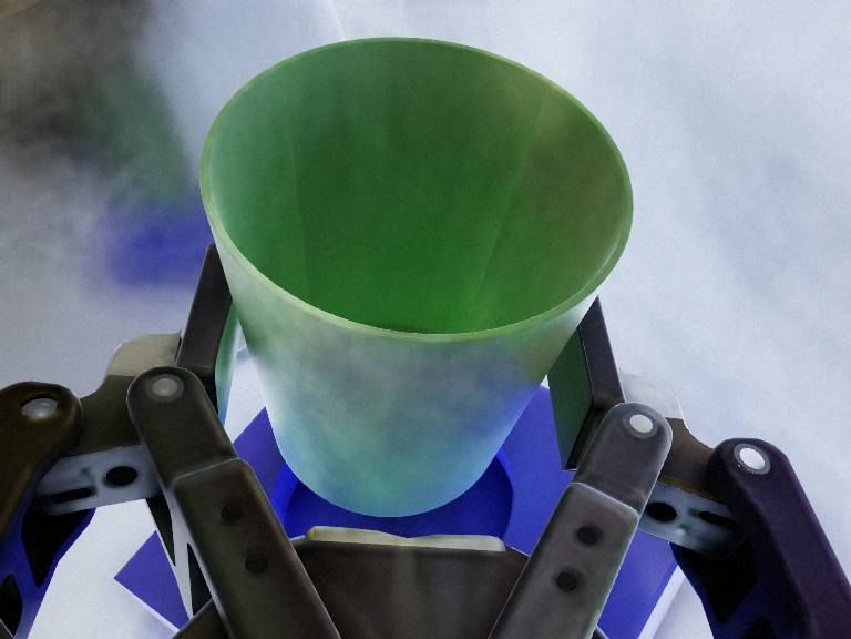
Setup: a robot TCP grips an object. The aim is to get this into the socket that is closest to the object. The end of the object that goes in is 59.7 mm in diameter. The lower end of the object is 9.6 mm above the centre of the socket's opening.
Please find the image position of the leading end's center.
(387, 415)
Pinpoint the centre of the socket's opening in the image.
(389, 494)
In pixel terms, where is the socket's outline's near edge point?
(428, 608)
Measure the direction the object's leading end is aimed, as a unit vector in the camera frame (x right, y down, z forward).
[-0.11, 0.61, 0.78]
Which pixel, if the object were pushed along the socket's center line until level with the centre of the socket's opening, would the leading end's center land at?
(393, 435)
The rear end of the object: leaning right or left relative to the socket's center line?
Right
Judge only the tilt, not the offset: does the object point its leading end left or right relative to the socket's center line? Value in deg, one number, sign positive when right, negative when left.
-14
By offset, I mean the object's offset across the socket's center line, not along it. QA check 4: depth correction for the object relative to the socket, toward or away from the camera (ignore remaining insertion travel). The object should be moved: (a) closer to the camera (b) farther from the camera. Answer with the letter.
a
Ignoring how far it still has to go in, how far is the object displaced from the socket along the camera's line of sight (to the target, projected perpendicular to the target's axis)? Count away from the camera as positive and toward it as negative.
+16 mm
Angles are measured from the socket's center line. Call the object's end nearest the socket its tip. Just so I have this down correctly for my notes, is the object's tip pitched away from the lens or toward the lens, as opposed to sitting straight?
Away
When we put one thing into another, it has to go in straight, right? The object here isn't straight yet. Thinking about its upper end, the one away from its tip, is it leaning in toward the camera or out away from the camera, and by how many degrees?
In toward the camera, 5 degrees.
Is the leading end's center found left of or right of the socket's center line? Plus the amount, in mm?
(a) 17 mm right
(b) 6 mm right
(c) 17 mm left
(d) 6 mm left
b
